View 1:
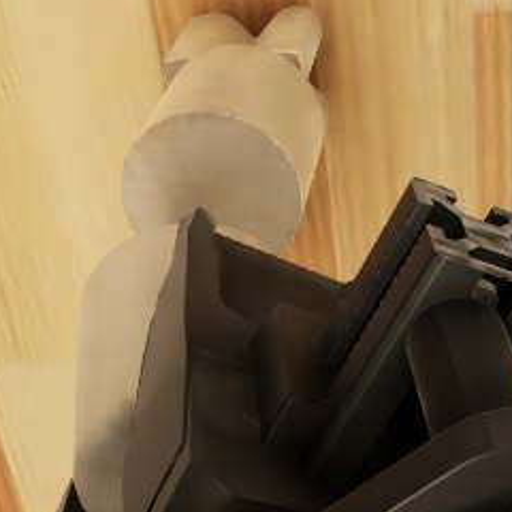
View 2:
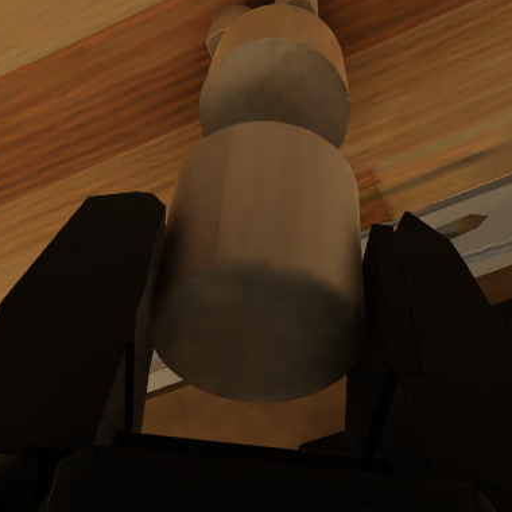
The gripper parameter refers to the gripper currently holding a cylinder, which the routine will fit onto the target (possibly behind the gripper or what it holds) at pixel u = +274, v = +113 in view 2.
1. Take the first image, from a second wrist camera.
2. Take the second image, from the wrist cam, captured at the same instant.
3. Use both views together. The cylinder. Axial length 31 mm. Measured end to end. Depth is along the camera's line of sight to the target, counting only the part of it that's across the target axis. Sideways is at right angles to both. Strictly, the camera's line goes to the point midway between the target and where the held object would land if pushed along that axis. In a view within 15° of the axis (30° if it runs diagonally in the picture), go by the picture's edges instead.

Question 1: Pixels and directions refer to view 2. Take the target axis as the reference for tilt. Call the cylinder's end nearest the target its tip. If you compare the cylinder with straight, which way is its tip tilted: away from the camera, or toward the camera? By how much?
Toward the camera, 16 degrees
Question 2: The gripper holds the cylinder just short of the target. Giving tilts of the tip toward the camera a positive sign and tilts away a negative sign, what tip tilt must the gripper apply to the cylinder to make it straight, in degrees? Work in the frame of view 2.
-16°
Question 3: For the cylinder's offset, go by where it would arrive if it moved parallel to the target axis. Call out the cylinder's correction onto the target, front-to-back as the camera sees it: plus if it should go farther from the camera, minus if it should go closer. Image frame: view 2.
-3.3 mm
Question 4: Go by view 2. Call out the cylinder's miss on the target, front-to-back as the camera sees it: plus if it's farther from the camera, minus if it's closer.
+3.3 mm
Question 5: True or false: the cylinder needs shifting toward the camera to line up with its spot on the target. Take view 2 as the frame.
True
